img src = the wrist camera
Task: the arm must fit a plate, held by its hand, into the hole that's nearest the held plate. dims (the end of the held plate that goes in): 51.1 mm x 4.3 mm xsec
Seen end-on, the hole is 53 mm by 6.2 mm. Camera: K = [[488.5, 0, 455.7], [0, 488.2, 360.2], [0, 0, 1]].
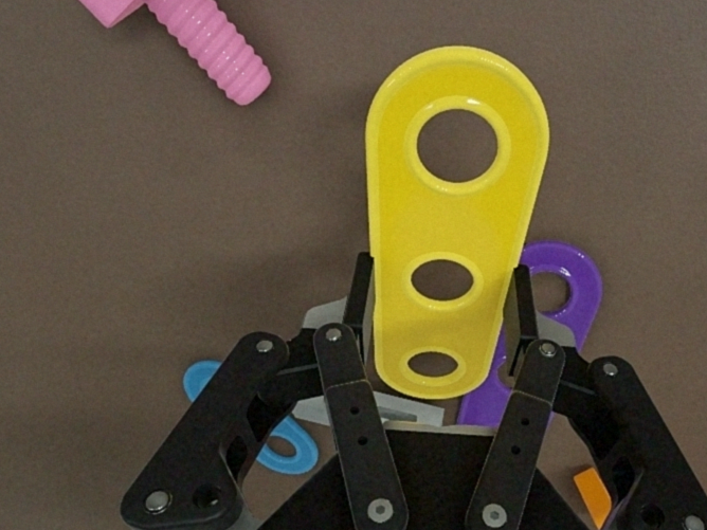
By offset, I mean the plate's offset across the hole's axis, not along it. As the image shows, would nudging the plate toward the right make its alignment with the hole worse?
Yes
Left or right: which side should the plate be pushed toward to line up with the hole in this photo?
left
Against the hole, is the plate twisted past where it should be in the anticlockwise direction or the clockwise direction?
anticlockwise
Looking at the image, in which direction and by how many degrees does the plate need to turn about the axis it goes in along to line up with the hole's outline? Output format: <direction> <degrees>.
clockwise 12
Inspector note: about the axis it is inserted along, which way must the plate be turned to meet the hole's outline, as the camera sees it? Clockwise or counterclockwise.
clockwise
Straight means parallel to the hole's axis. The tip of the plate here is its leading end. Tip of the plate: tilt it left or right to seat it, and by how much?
Right by 3°
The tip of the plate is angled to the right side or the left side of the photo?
It is angled to the left side.
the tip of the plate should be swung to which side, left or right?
right
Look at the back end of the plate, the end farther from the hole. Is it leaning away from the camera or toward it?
Away
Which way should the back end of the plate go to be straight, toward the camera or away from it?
Toward the camera, by 12°.
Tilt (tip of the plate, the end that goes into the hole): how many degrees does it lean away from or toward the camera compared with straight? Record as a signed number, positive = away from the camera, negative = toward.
-12°
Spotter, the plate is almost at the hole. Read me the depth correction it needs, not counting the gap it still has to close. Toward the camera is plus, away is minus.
-6.5 mm
